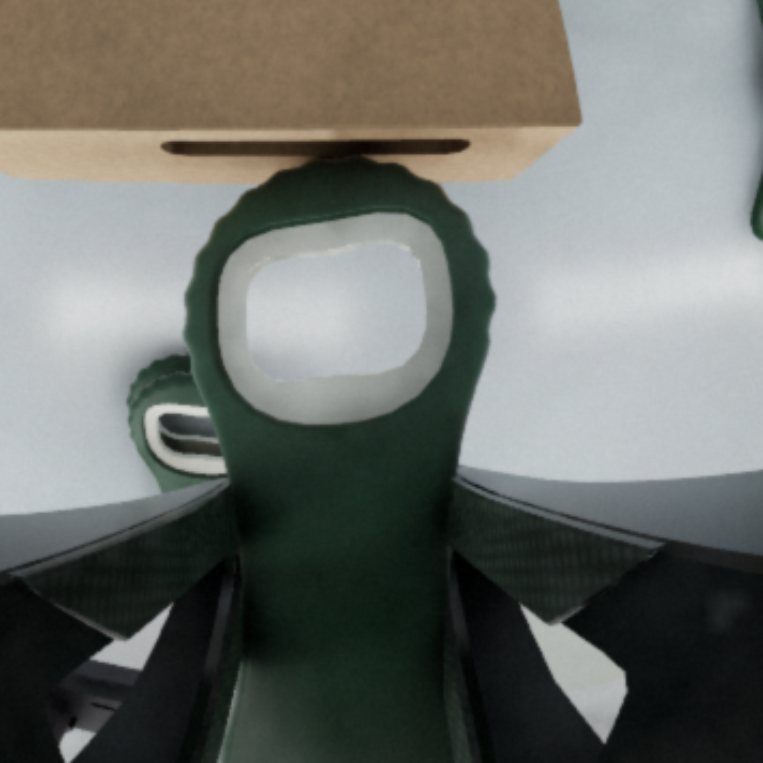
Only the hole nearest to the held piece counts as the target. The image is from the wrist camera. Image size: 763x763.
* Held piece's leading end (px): [318, 160]
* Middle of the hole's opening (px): [315, 148]
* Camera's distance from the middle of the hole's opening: 8.7 cm
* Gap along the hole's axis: 0.6 mm
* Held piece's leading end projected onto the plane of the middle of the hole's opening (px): [318, 156]

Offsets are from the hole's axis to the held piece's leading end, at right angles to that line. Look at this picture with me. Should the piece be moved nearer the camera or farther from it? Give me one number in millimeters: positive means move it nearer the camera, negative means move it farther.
+4.6 mm

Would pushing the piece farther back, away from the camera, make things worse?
Yes

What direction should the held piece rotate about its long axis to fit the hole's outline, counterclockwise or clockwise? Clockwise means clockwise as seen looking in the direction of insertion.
Clockwise

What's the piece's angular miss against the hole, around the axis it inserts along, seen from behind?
16 degrees counterclockwise

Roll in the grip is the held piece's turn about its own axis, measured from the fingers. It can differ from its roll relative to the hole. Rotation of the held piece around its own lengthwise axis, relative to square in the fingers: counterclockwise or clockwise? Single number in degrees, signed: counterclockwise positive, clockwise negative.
14

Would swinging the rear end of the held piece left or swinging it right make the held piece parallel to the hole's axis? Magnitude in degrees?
Left, 6°

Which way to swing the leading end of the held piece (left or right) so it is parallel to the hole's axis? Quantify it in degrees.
Right, 6°

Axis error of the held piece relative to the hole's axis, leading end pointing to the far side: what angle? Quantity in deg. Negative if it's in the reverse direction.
12

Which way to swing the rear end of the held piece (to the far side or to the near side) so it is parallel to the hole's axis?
Far side
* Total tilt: 13°
